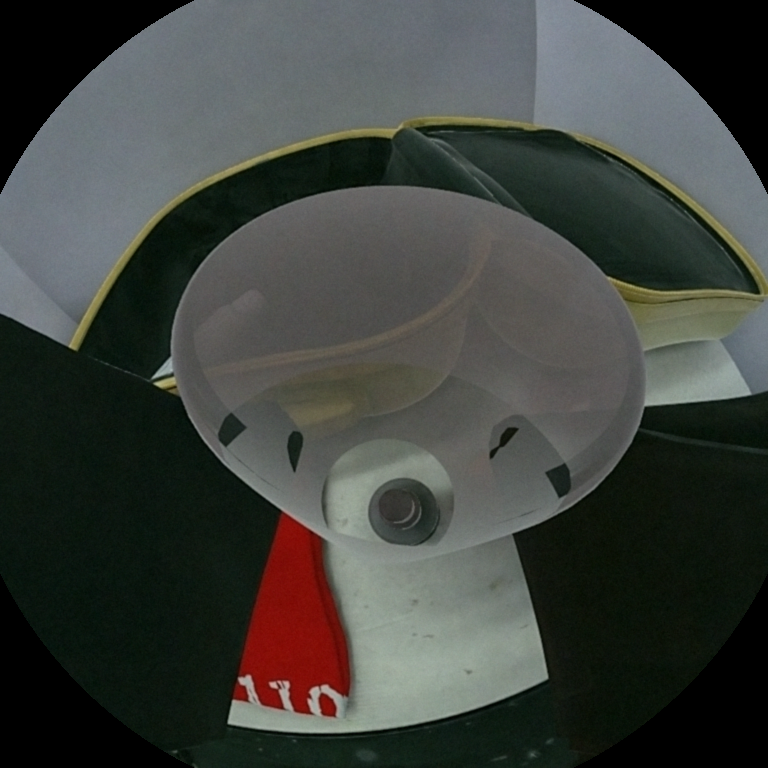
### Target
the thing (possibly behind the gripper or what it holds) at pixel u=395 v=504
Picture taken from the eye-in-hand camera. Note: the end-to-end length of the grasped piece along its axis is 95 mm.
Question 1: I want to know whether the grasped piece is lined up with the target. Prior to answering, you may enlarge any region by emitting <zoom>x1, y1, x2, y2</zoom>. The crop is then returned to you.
<zoom>310, 370, 540, 600</zoom>
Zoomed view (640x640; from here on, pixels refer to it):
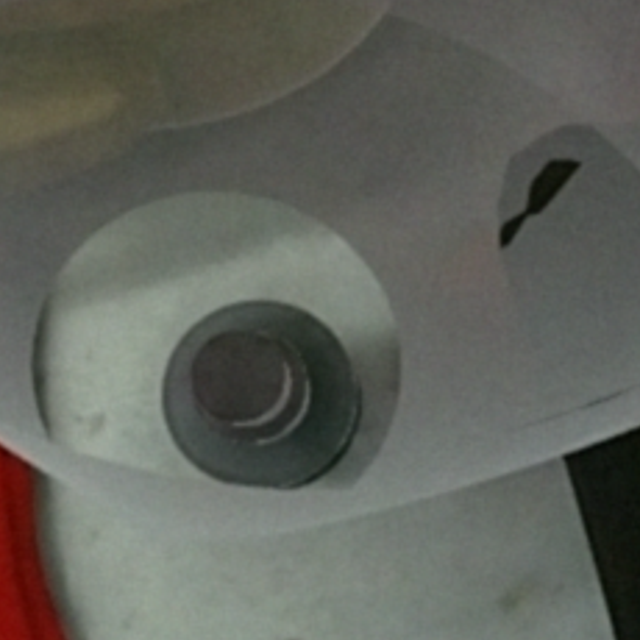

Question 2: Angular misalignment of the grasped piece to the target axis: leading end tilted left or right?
Left

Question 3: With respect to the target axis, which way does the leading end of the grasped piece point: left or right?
Left

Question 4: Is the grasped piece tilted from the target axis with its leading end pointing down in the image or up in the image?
Down

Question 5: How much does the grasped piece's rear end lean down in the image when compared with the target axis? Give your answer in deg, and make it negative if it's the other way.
-7

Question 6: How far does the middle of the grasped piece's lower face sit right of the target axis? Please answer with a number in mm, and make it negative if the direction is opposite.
0.2

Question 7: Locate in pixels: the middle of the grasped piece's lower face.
(217, 358)

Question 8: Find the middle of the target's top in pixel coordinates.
(236, 375)

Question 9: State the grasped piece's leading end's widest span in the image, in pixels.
369

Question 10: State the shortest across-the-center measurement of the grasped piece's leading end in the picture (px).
349

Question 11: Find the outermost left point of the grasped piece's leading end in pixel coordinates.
(32, 349)

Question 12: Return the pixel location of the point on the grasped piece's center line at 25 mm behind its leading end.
(226, 303)

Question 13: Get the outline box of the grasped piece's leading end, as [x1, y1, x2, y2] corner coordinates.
[33, 192, 401, 542]

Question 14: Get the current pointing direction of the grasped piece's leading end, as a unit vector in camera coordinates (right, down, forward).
[-0.02, 0.58, 0.81]

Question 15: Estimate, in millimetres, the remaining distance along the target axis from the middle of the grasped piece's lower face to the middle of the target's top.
Can't tell exactly from nearly end-on: probably 17 to 32 mm. A side view would settle it.

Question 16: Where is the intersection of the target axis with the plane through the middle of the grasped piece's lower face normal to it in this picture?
(216, 357)

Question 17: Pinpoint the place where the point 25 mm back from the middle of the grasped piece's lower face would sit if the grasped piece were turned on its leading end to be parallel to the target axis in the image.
(186, 331)

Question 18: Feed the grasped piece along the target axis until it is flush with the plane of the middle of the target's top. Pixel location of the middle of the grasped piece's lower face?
(237, 375)
